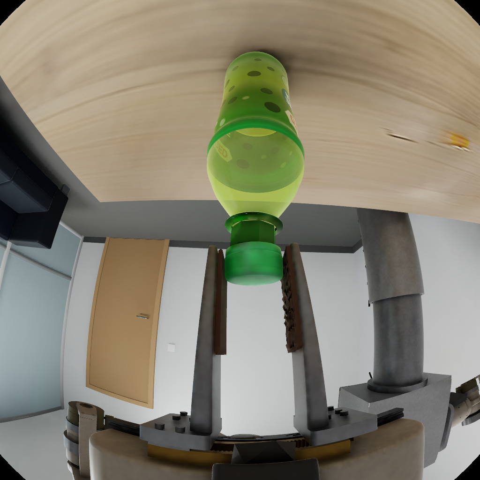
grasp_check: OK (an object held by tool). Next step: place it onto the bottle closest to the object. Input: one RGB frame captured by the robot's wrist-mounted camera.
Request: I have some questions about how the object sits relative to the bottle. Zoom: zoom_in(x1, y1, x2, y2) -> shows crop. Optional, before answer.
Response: zoom_in(200, 220, 300, 320)
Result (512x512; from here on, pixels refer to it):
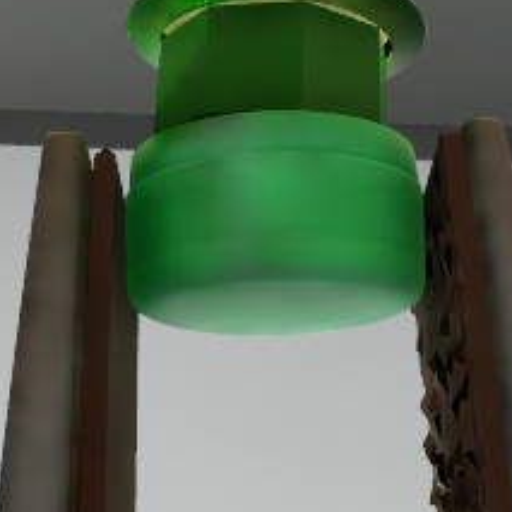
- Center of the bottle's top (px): (272, 153)
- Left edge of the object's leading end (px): (130, 167)
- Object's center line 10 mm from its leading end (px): (275, 258)
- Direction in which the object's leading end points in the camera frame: [-0.01, -0.92, 0.39]
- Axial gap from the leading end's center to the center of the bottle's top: 1.4 mm
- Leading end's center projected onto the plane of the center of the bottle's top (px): (273, 151)

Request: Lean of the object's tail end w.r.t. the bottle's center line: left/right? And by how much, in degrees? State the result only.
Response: 4° right

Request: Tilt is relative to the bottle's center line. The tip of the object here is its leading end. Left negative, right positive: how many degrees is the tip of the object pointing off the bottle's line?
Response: -4°
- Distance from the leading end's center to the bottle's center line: 0.5 mm
